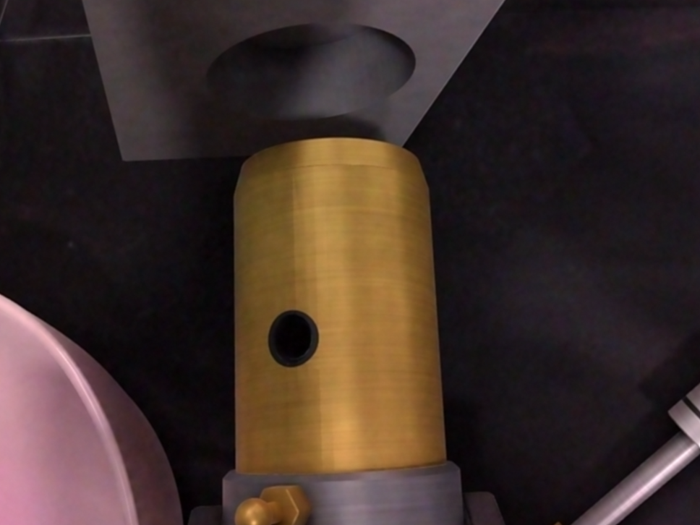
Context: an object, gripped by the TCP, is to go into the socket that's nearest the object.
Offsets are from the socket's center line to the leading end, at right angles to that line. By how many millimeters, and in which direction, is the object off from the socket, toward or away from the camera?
11 mm away from the camera
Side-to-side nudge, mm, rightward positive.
-2 mm
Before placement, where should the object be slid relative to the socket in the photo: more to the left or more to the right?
It should be slid more to the left.
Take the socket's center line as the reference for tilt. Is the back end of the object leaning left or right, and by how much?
Left, 4°
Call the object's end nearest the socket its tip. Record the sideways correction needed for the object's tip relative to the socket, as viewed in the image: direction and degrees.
Left, 4°
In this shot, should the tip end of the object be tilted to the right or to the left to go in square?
It should be tilted to the left.
